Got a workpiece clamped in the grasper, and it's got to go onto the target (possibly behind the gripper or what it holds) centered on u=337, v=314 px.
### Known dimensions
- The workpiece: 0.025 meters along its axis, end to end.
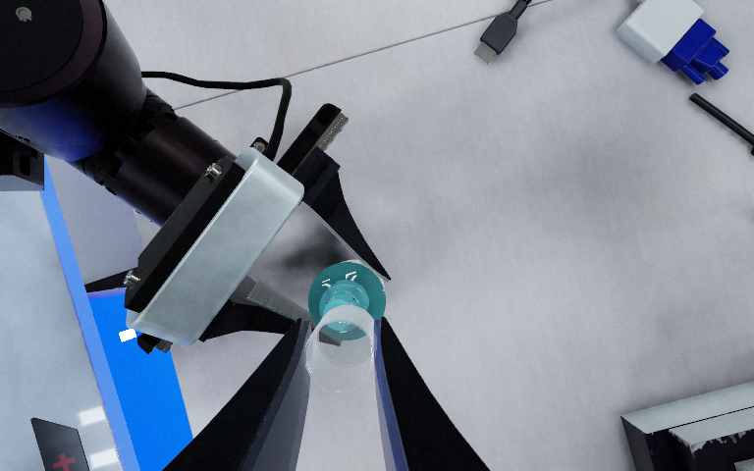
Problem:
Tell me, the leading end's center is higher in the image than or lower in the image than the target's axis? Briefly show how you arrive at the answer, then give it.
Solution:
Leading end at (347, 335), target at (337, 314)
Gap along the axis ≈ 50.0 mm
Pushed straight on, it lands at (357, 310)
Its miss has a component of 4.1 px up in the image
Scale that way ≈ 2.15 px/mm
Offset = 4.1 / 2.15 = 1.9 mm
=> Higher

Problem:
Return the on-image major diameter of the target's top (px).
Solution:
31 px

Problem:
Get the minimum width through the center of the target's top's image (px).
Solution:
31 px

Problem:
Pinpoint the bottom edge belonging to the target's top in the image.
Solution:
(337, 330)

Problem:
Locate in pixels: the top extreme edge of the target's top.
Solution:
(338, 299)

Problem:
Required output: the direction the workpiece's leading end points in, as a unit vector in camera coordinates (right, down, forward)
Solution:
[0.01, 0.05, 1.00]

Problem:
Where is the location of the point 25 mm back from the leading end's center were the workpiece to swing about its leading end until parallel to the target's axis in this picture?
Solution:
(338, 357)

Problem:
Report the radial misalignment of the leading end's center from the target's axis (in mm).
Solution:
9.4 mm
